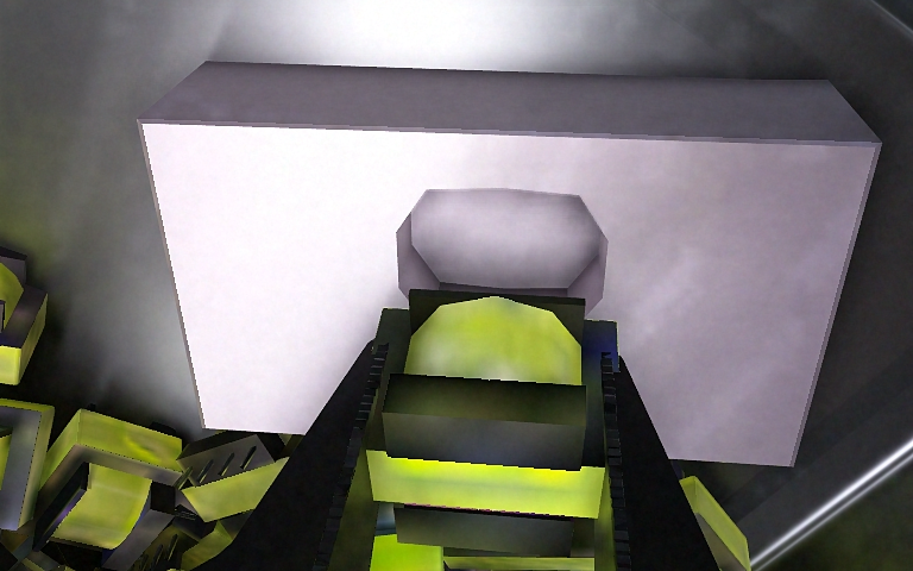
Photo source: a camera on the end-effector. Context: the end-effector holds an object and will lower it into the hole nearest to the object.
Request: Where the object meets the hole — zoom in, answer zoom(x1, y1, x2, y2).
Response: zoom(260, 70, 740, 550)
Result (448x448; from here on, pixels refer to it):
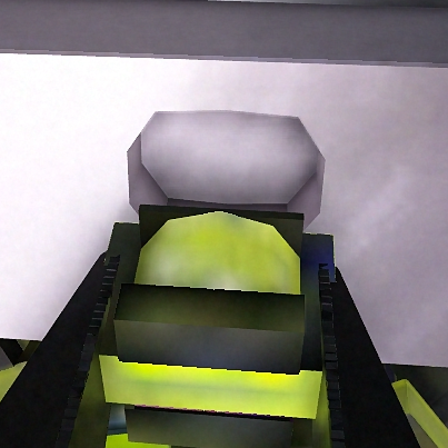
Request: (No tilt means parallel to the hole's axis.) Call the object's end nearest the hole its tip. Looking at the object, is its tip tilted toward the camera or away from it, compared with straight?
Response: toward
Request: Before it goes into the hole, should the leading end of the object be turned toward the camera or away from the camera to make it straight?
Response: away
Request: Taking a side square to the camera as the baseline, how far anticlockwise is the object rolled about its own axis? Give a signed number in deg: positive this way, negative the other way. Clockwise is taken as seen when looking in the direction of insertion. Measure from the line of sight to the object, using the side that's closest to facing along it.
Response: 3
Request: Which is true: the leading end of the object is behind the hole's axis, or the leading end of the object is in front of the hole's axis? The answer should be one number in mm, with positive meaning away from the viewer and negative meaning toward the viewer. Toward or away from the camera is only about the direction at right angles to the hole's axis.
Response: 0.3
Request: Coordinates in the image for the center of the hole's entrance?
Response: (224, 182)
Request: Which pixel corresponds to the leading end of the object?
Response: (222, 252)
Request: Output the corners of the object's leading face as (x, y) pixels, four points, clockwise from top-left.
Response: (114, 221), (333, 234), (326, 282), (119, 268)
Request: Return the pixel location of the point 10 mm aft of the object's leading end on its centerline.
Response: (215, 319)
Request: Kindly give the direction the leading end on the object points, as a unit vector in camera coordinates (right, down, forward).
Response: [0.11, -0.65, 0.75]
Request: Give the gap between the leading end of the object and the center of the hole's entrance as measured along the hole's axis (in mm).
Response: 15.3 mm
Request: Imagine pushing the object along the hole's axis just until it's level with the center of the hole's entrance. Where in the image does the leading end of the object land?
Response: (229, 184)
